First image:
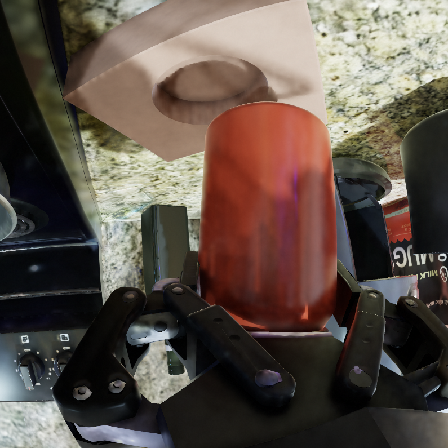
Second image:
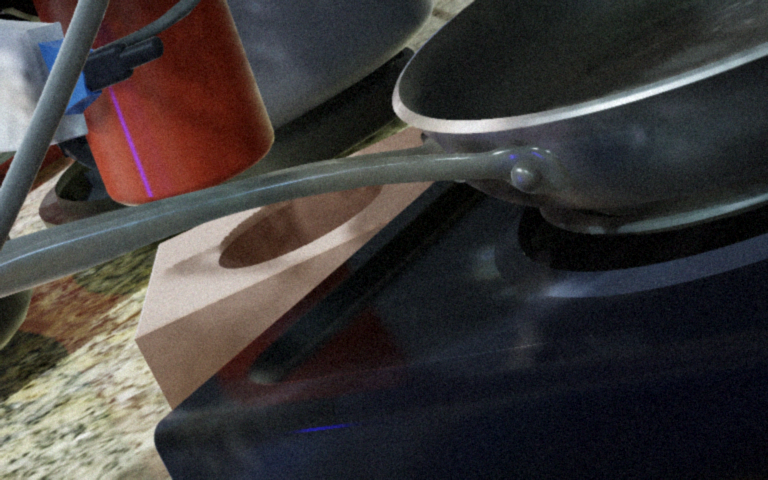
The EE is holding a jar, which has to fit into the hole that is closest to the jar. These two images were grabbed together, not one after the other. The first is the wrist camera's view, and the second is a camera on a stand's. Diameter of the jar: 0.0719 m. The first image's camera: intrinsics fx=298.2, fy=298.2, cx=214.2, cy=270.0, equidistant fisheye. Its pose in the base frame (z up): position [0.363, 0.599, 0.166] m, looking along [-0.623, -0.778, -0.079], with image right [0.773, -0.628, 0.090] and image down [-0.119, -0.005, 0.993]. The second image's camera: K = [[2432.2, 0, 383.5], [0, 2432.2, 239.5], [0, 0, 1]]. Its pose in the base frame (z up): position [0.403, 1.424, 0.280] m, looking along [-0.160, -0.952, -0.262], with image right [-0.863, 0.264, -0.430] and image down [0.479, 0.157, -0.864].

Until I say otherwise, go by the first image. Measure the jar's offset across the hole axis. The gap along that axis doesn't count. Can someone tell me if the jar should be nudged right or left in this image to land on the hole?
It should be nudged left.
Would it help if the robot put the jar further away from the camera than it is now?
Yes
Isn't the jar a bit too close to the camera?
Yes
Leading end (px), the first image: (267, 134)
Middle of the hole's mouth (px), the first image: (210, 94)
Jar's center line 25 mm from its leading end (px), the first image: (268, 172)
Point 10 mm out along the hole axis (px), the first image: (212, 106)
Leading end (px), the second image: (194, 171)
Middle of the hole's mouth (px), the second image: (300, 222)
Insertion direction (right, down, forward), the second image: [0.43, 0.86, 0.26]
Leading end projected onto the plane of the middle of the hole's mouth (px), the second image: (234, 249)
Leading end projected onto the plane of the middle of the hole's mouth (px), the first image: (258, 86)
